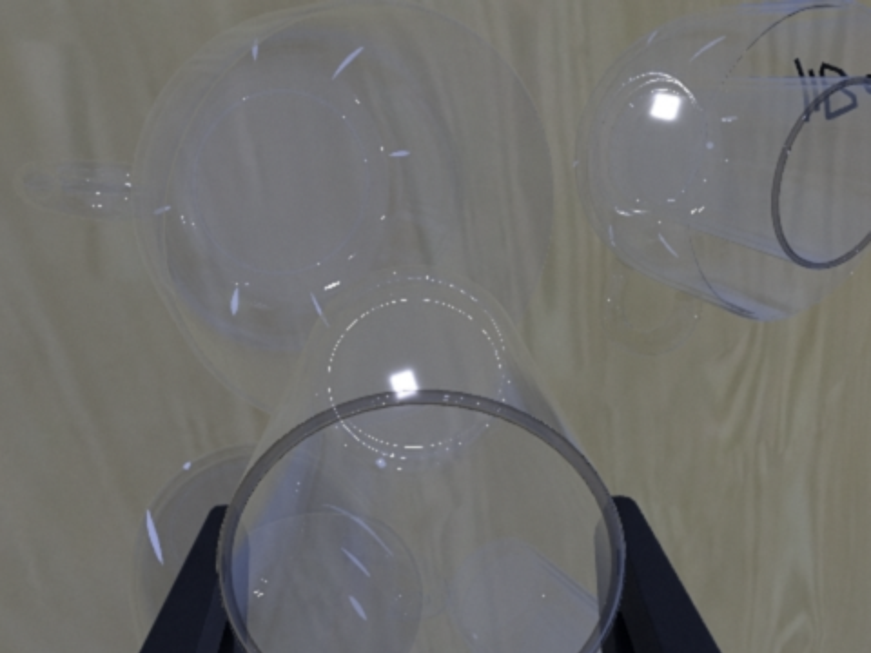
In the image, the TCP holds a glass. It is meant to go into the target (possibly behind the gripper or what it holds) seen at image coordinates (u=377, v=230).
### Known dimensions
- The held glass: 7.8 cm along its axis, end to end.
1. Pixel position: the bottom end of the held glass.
(413, 367)
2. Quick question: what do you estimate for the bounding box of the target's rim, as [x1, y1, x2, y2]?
[165, 7, 549, 421]
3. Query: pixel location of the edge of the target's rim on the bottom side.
(380, 419)
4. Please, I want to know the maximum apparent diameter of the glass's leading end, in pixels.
211 px
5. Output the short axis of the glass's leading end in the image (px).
196 px
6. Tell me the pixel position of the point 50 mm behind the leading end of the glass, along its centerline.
(417, 477)
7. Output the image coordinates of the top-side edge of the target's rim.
(374, 5)
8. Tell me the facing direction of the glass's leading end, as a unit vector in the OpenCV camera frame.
[0.00, -0.34, 0.94]
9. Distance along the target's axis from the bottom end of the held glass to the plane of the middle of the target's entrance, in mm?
22 mm
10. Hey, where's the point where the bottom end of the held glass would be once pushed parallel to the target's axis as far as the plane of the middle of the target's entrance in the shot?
(373, 336)
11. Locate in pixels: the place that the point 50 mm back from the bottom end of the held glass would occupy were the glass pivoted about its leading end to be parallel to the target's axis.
(545, 467)
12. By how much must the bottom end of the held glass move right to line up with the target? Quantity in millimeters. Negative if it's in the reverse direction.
1
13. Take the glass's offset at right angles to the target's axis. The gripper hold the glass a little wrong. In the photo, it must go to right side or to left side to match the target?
Right side
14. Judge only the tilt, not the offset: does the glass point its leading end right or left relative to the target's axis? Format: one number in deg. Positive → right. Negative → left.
26
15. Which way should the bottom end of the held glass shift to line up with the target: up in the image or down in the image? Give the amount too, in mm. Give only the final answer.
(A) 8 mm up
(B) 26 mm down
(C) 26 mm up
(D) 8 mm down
C
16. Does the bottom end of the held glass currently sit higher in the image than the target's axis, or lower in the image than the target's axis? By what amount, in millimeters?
lower, 26 mm
